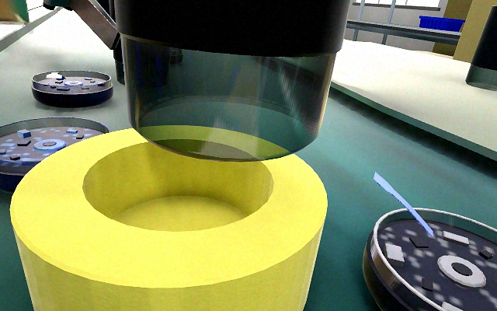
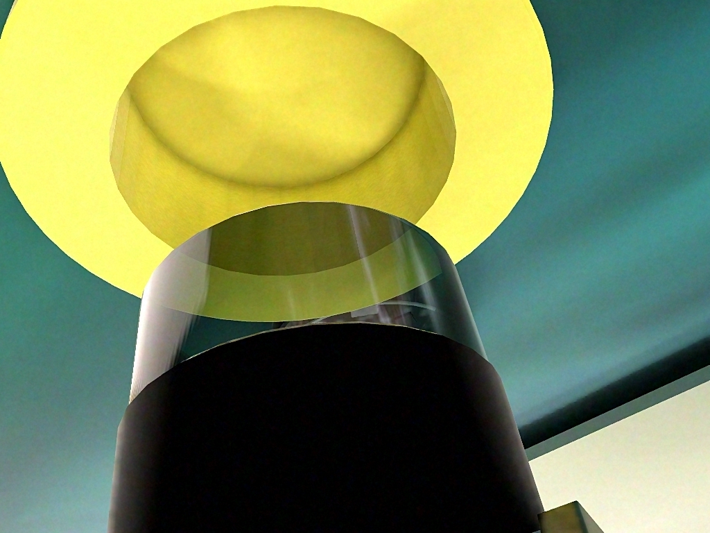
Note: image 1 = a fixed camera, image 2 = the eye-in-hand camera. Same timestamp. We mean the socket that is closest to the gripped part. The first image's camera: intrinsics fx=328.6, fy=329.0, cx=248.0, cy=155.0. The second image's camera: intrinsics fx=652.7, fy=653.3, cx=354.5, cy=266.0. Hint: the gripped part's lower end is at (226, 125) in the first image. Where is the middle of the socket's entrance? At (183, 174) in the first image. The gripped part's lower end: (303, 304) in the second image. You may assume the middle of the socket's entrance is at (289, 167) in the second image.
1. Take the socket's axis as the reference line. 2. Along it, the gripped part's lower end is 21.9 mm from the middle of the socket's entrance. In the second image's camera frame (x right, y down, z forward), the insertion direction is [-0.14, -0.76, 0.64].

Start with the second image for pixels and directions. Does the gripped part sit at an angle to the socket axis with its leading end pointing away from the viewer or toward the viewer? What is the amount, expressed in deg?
0°

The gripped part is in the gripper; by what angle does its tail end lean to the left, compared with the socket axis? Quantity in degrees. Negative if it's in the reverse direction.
0

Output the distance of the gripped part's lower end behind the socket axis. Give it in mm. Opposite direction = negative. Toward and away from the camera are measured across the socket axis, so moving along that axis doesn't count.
15

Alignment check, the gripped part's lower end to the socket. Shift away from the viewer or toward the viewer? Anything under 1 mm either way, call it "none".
toward
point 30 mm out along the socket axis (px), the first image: (184, 92)
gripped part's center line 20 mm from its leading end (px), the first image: (230, 61)
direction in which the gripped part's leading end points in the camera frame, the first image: [-0.09, 0.91, 0.41]
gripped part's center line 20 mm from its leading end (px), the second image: (313, 397)
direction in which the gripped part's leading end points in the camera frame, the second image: [-0.14, -0.75, 0.64]
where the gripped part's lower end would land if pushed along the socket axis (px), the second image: (294, 222)
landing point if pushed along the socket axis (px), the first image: (222, 184)

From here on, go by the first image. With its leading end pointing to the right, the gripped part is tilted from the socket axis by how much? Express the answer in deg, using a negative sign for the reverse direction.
0
